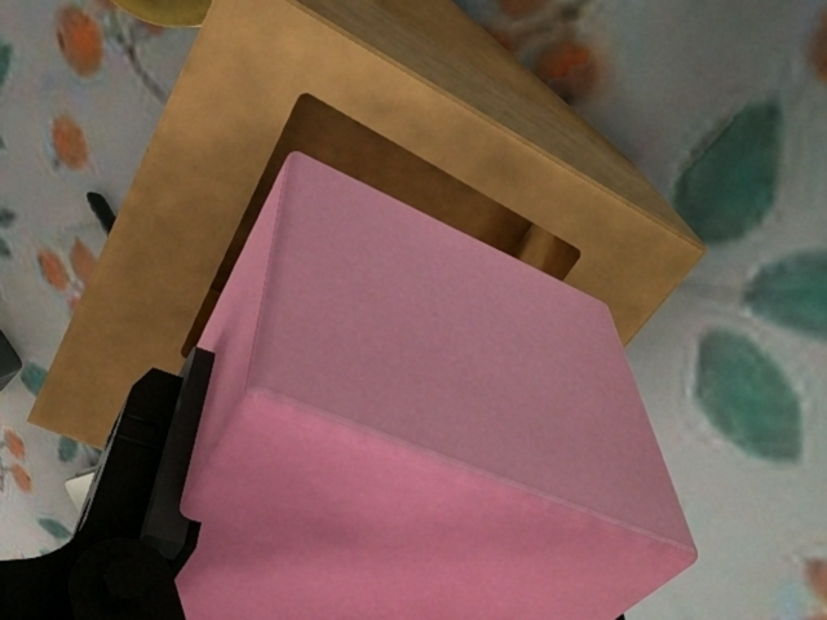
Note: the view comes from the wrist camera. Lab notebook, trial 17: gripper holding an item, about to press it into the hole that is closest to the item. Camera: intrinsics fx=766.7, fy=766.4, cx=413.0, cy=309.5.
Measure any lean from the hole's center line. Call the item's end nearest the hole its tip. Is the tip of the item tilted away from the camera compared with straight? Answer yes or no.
no
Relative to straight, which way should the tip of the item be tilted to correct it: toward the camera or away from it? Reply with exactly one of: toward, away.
away
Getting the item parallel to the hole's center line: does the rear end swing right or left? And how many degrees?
right, 1°
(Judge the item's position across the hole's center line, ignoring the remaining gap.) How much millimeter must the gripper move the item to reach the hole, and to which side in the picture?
1.0 mm to the left
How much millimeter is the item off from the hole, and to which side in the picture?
1.0 mm to the right
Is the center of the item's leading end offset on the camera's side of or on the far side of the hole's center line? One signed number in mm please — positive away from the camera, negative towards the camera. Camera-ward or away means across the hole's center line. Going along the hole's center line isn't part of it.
-0.3
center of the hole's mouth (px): (374, 303)
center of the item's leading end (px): (379, 348)
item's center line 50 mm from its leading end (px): (377, 559)
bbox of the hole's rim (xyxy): [167, 90, 590, 463]
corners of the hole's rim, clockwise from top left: (303, 90), (590, 253), (428, 463), (167, 351)
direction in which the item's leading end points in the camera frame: [-0.03, -0.65, 0.76]
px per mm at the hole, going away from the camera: 3.7
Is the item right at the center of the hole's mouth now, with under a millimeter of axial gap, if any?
no
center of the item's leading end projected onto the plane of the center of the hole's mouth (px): (378, 302)
